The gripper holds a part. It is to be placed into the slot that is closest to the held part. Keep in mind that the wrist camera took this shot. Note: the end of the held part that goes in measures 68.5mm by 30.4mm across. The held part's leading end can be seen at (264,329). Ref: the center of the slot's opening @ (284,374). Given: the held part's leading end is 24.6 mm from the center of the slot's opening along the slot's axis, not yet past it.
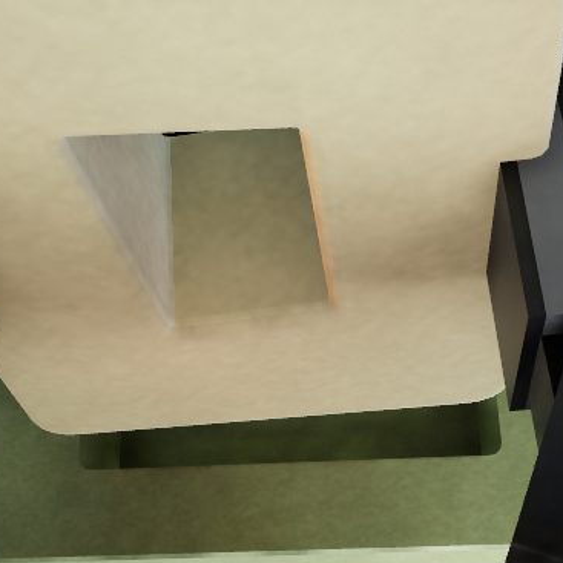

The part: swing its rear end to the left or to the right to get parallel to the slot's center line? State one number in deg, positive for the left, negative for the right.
0.8
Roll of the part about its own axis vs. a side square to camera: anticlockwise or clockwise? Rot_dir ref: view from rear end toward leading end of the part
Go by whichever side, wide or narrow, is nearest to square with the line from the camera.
clockwise
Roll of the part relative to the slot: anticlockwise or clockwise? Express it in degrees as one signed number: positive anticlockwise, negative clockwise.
2.8
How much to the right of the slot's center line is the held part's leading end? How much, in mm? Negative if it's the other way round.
-1.8
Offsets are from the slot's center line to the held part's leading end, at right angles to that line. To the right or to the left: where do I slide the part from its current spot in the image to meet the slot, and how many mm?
To the right, 1.8 mm
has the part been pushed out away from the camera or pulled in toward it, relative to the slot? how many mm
pulled in toward the camera, 3.2 mm
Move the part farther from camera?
Yes
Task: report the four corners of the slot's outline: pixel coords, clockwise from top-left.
(88,303), (484,282), (502,454), (77,470)
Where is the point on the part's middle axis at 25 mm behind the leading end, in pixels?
(249,244)
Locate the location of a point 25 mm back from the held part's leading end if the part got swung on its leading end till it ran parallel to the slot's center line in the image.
(246,245)
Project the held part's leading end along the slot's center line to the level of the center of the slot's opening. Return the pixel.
(277,393)
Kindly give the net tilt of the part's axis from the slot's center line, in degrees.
0.9
